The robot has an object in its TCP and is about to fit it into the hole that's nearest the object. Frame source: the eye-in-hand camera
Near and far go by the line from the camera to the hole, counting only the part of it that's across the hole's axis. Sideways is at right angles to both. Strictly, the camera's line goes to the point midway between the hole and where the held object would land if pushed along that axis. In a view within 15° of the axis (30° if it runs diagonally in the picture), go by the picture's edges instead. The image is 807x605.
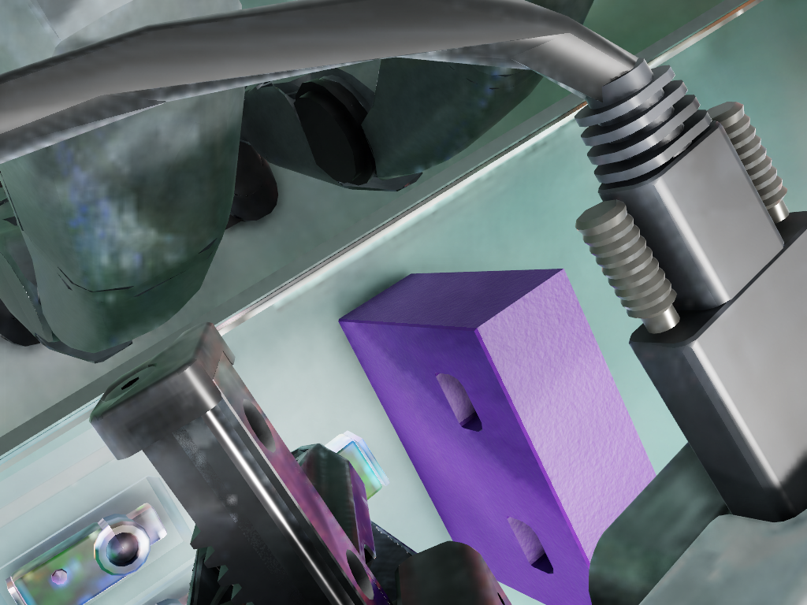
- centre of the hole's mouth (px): (459, 402)
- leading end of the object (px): (369, 456)
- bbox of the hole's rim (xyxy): [434, 372, 482, 431]
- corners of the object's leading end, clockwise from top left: (346, 428), (361, 436), (392, 484), (375, 474)
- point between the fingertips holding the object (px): (323, 485)
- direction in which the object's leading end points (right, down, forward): [0.76, -0.56, 0.32]
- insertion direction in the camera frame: [0.77, -0.50, 0.40]
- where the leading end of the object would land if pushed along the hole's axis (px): (455, 394)
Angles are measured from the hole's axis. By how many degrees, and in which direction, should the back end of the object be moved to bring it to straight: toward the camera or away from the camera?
5°, toward the camera
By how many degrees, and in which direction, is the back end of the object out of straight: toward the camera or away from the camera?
5°, away from the camera
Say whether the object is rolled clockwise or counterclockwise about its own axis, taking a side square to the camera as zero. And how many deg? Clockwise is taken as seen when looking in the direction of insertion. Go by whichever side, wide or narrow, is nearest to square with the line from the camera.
25 deg clockwise
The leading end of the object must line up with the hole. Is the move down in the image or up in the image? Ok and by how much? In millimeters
2.0 mm down
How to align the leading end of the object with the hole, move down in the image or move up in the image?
down
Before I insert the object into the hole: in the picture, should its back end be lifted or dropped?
Lifted
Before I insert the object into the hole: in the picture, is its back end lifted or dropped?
Dropped
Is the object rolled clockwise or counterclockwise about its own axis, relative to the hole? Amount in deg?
3 deg clockwise
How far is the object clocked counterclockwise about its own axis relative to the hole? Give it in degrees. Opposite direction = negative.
-3
